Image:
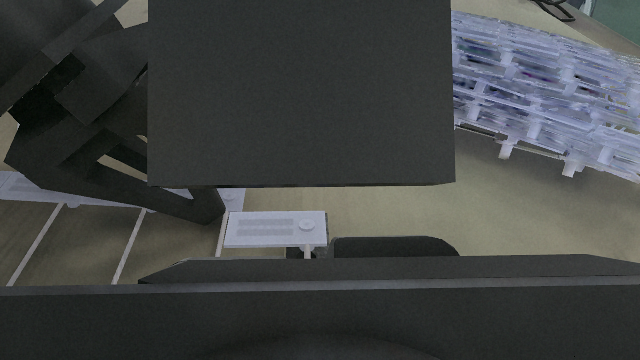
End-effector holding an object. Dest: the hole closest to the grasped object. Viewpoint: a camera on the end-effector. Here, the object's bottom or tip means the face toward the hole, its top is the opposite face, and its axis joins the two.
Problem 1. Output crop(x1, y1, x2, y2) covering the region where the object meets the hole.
crop(250, 190, 350, 290)
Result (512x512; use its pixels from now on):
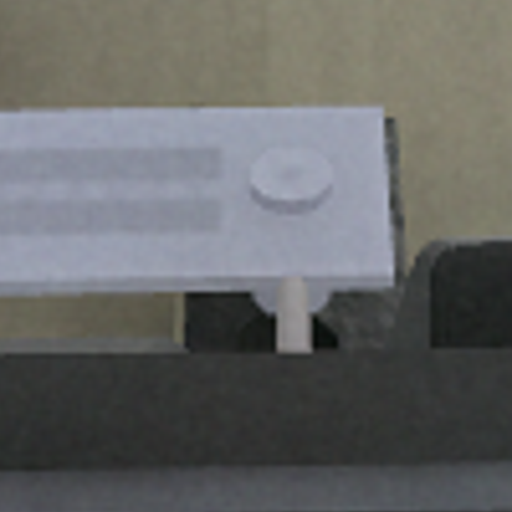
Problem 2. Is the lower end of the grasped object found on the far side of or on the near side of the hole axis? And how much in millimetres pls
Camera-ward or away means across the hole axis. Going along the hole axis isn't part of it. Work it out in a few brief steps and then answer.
Bottom at [291, 291], hole at [288, 345]
Gap along the axis ≈ 3.1 mm
Pushed straight in, it lands at [288, 321]
Its miss has a component of 24.0 px to the far side
Scale that way ≈ 8.65 px/mm
Offset = 24.0 / 8.65 = 2.8 mm
Answer: far side, 2.8 mm
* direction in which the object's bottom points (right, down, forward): [-0.01, 0.83, 0.56]
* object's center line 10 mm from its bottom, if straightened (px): [302, 192]
